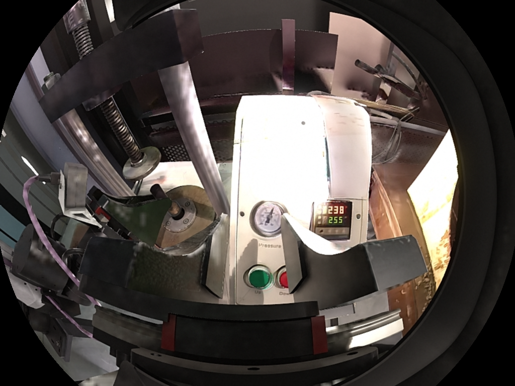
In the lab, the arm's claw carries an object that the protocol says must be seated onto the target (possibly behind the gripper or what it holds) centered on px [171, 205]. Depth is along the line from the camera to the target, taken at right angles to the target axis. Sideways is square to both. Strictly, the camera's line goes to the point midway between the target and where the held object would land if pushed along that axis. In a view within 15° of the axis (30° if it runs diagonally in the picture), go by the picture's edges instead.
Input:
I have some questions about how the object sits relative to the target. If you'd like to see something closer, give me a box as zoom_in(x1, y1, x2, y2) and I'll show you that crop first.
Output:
zoom_in(120, 160, 220, 260)
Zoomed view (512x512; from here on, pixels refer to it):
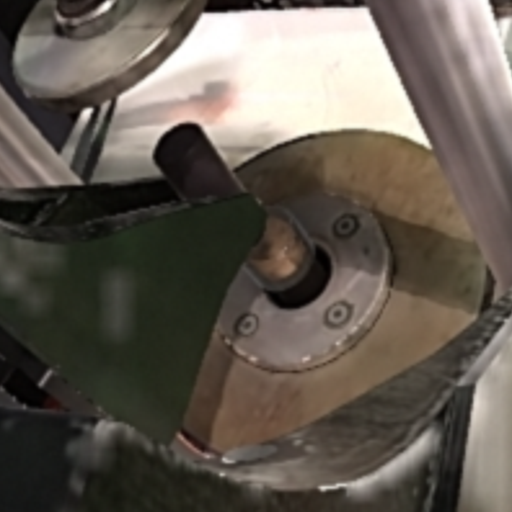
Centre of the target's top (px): [262, 234]
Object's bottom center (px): [244, 234]
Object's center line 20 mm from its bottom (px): [214, 195]
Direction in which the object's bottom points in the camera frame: [0.12, 0.64, 0.76]
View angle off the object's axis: 50°
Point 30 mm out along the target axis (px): [221, 182]
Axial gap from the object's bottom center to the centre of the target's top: 0.0055 m
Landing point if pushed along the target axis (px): [251, 242]
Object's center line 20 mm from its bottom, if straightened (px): [216, 199]
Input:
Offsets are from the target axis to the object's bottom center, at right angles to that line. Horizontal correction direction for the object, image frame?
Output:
right
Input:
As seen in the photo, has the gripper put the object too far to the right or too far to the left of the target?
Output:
It has put it too far to the left.
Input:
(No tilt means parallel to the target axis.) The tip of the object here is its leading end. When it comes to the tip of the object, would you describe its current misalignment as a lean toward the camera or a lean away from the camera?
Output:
Toward
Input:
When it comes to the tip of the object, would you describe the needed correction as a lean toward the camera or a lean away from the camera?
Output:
Away
